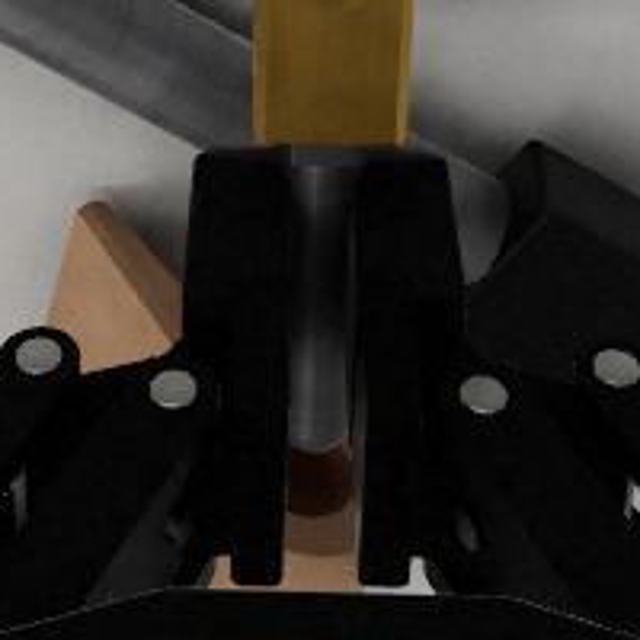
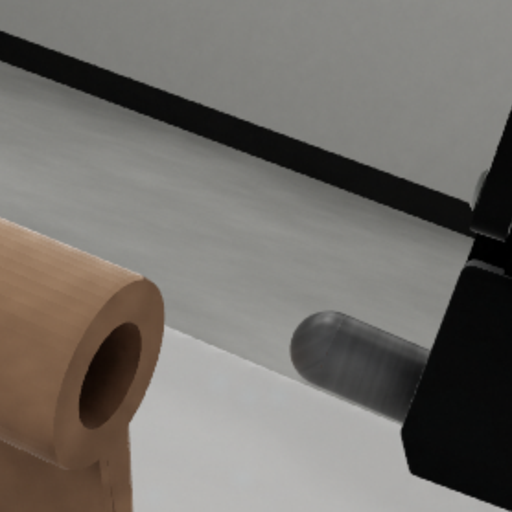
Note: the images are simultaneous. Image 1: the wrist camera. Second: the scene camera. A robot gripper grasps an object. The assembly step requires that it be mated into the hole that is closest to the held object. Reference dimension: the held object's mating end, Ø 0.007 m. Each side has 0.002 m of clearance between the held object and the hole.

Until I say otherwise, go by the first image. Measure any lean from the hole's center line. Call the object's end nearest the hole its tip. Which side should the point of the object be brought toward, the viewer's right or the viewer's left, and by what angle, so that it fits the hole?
The viewer's left, 14°

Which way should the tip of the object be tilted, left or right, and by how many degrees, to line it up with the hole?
Left, 14 degrees

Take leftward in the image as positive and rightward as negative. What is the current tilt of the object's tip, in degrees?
-14°

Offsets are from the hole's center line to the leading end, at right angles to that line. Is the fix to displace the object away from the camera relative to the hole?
Yes

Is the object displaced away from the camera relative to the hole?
No
